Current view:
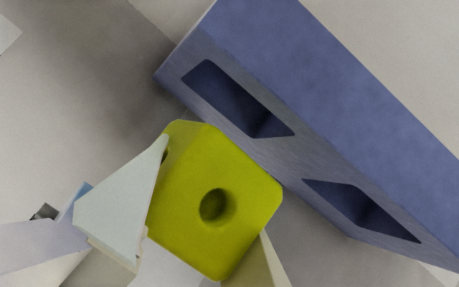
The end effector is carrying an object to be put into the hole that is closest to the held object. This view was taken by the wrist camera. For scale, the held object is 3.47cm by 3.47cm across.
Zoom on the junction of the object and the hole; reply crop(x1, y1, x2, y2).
crop(110, 0, 370, 260)
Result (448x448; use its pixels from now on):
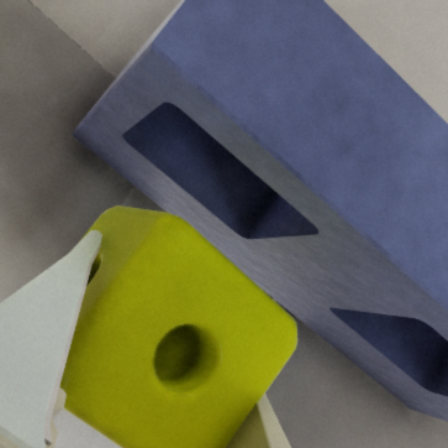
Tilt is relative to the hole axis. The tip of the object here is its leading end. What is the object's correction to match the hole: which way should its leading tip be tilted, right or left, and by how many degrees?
Left, 2 degrees
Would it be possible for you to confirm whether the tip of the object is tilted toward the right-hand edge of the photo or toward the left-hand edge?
It is tilted toward the right-hand edge.
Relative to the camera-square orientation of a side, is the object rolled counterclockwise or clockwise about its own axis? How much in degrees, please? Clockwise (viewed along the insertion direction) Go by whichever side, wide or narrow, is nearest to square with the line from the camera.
Clockwise, 24°
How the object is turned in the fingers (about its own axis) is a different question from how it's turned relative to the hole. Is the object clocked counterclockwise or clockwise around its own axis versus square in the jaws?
Clockwise
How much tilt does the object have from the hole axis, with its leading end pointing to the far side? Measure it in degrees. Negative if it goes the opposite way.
-1
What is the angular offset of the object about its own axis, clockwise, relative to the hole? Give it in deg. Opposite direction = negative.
9
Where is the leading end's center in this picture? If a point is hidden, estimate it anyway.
(205, 261)
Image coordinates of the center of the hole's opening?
(212, 180)
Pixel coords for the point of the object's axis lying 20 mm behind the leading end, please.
(140, 347)
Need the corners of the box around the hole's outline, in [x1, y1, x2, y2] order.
[119, 98, 324, 239]
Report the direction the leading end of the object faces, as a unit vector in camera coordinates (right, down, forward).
[0.59, -0.78, 0.19]
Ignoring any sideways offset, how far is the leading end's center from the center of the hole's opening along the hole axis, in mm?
13.9 mm
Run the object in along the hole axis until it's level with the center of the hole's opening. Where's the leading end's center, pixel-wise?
(245, 203)
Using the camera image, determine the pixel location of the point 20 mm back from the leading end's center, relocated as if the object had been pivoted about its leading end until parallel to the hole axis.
(143, 349)
